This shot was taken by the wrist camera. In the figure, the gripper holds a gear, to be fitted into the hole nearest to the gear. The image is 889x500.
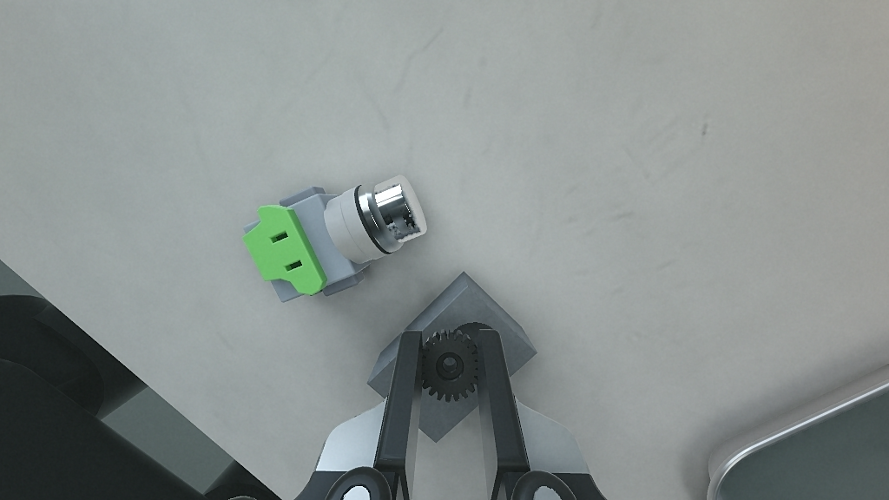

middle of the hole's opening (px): [474, 348]
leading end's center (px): [449, 358]
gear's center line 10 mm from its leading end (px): [449, 365]
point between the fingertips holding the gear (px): [449, 349]
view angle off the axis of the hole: 29.6°
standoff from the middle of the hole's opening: 11.9 mm
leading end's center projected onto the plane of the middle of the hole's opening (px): [449, 342]
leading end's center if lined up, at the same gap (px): [477, 365]

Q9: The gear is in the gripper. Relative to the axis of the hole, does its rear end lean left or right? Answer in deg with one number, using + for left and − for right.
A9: -1.8

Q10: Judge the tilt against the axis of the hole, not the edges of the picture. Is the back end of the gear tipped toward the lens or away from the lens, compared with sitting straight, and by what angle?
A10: Toward the lens, 18.6°

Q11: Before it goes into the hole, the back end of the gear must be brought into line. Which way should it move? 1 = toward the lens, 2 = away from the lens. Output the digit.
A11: 2

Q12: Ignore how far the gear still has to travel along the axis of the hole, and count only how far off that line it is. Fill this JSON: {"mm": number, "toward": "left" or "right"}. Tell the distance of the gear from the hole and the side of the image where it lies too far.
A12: {"mm": 9.9, "toward": "left"}

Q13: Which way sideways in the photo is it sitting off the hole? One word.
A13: left

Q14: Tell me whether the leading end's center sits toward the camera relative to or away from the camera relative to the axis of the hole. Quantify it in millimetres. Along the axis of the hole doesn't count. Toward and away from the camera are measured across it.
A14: 3.8 mm toward

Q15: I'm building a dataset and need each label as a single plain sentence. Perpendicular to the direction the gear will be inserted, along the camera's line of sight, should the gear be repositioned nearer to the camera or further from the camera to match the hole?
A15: It should be repositioned further from the camera.
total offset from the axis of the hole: 10.6 mm
